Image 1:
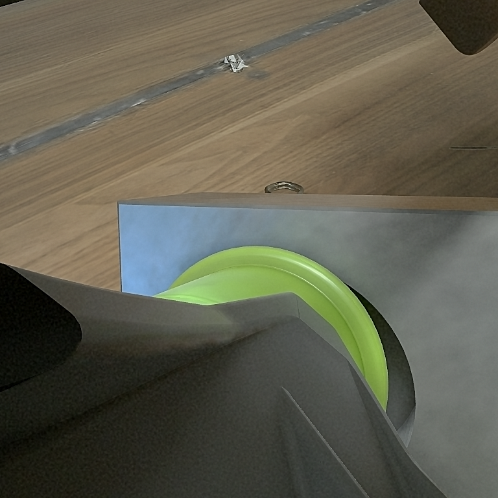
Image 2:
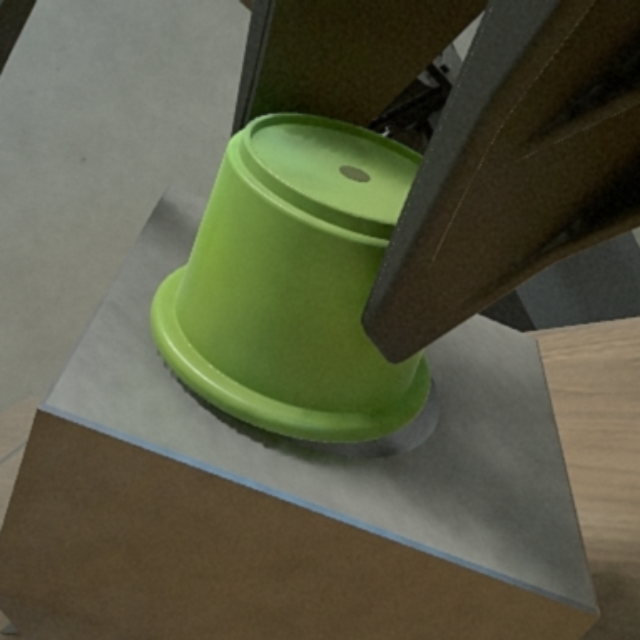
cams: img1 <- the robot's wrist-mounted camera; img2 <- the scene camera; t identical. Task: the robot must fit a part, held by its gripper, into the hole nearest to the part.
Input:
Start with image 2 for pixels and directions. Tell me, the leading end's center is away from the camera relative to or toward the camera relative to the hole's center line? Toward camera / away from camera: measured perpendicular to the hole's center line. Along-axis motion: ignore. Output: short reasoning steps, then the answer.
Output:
Image 2: leading end at (292, 346), hole at (310, 352)
Image 1: leading end at (259, 371), hole at (281, 388)
Let g be the gap along the axis, d the offset away from image 2's camera, and s the offset to the right in image 2
s ≈ -3.4 mm
In image 2 it looks -0.4 mm out along the axis: 0.84 g + 0.53 d + 0.01 s = -0.4
In image 1 it looks -5.4 mm across the axis (right is positive): 0.89 d + 0.45 s = -5.4
Solving: g = 2.3 mm, d = -4.3 mm
Final answer: toward
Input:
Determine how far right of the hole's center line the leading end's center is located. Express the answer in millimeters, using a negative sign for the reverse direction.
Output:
-3.4
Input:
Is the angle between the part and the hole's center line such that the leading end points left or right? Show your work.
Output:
Leading end at (292, 346)
30 mm back along its center line: (346, 196)
If it were straight, that would be at (362, 202)
The difference has a component of 16.9 px left
At about 6.33 px/mm, that's 16.9 / 6.33 = 2.7 mm
Its rear end leans asin(2.7 / 30) = 5° that way, so its leading end points right
Final answer: right
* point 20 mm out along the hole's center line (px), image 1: (243, 434)
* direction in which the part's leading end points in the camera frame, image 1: [0.37, -0.06, 0.93]
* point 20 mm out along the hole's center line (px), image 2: (355, 264)
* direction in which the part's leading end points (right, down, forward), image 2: [-0.31, 0.78, 0.54]
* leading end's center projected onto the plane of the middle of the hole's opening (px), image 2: (287, 356)
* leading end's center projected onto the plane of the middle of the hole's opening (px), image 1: (263, 367)
